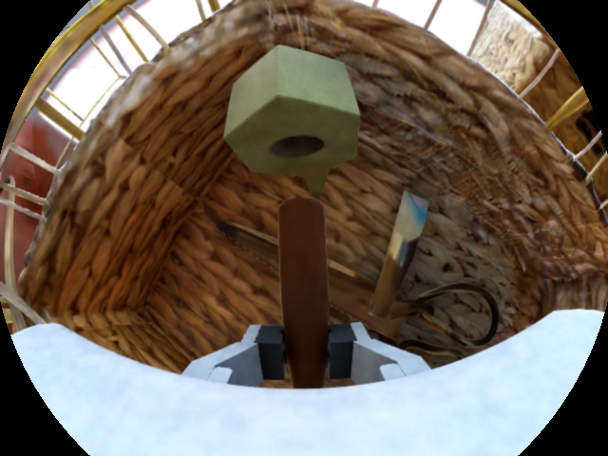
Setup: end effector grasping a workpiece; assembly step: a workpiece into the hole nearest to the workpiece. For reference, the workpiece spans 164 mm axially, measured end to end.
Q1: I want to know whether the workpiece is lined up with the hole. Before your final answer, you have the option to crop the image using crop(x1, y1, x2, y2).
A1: crop(130, 80, 450, 400)
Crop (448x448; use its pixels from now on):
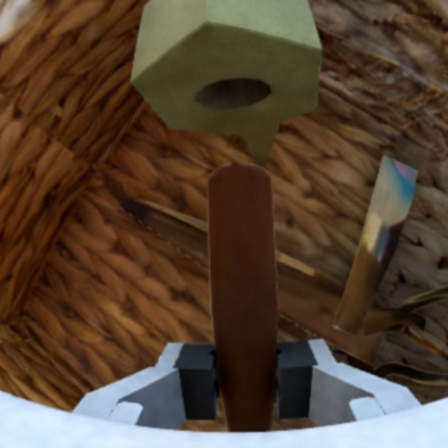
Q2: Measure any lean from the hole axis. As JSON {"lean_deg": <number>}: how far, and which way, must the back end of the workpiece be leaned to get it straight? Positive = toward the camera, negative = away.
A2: {"lean_deg": 15.2}
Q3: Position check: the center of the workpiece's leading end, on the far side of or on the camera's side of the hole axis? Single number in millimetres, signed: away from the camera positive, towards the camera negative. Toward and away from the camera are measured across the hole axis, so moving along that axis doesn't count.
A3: -4
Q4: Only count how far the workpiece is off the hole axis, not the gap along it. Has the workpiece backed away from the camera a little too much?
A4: No
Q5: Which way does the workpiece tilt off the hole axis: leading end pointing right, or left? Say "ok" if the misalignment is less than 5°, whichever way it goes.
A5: ok
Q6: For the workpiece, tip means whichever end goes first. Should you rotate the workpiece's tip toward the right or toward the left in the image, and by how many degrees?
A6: Toward the left, 1.7°
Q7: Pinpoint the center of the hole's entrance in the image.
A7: (232, 94)
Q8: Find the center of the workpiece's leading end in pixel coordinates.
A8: (238, 165)
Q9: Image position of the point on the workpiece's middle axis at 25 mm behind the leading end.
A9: (241, 262)
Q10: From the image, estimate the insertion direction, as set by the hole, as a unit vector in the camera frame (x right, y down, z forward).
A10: [-0.07, -0.97, 0.22]
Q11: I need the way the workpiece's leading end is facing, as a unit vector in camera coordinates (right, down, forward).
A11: [-0.03, -1.00, -0.04]
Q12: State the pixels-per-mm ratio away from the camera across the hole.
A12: 1.8
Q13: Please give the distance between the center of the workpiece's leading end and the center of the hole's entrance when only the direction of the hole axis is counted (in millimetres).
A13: 25
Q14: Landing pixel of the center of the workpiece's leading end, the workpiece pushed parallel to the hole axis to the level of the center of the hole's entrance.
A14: (233, 86)
